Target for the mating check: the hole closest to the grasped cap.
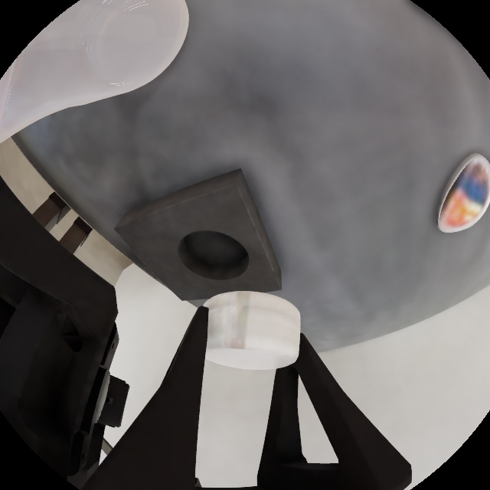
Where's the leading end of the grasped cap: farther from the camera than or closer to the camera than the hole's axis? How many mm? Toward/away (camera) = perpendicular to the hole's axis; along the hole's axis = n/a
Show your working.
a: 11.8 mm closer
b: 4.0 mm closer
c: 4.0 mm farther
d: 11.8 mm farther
Leading end at (251, 315), hole at (212, 258)
Gap along the axis ≈ 38.0 mm
Pushed straight in, it lands at (255, 251)
Its miss has a component of 13.9 px closer to the camera
Scale that way ≈ 1.18 px/mm
Offset = 13.9 / 1.18 = 11.8 mm
So: a
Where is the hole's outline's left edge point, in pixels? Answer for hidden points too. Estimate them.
(177, 252)
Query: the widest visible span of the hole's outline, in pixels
73 px
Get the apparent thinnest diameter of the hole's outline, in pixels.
47 px
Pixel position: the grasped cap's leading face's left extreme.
(202, 307)
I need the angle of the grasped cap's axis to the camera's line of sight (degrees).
64 deg
